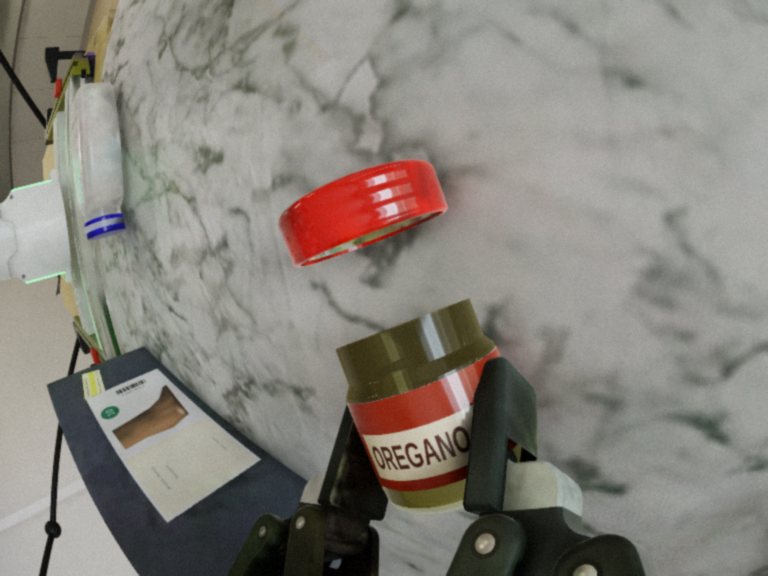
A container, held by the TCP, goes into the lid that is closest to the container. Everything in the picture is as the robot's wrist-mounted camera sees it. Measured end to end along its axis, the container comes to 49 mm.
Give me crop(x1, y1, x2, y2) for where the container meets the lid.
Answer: crop(150, 166, 560, 576)
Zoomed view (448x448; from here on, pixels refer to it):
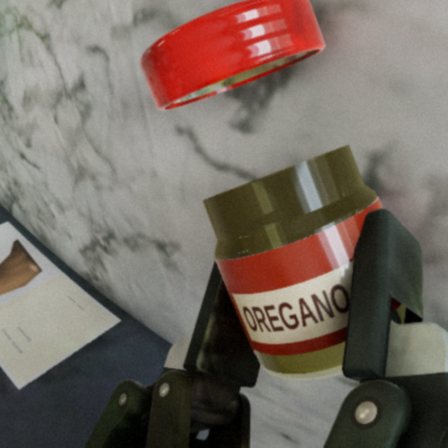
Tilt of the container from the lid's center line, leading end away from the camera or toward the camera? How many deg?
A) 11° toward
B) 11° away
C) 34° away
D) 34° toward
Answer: B
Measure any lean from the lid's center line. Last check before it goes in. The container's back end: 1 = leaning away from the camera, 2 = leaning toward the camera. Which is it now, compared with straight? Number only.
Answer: 2
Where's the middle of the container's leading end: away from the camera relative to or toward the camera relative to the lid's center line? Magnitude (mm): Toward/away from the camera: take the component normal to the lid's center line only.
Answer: Can't tell exactly from this view: somewhere between 2 mm toward and 14 mm away. I'd look again from closer, or from another side.
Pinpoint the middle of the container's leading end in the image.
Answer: (275,172)
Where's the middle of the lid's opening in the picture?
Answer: (242,79)
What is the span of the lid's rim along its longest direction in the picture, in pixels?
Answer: 166
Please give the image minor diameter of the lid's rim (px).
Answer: 13
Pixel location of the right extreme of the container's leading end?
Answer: (347,144)
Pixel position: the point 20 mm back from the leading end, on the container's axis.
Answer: (303,244)
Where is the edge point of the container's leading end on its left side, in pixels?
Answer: (203,199)
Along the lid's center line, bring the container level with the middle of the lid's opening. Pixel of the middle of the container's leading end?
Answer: (241,81)
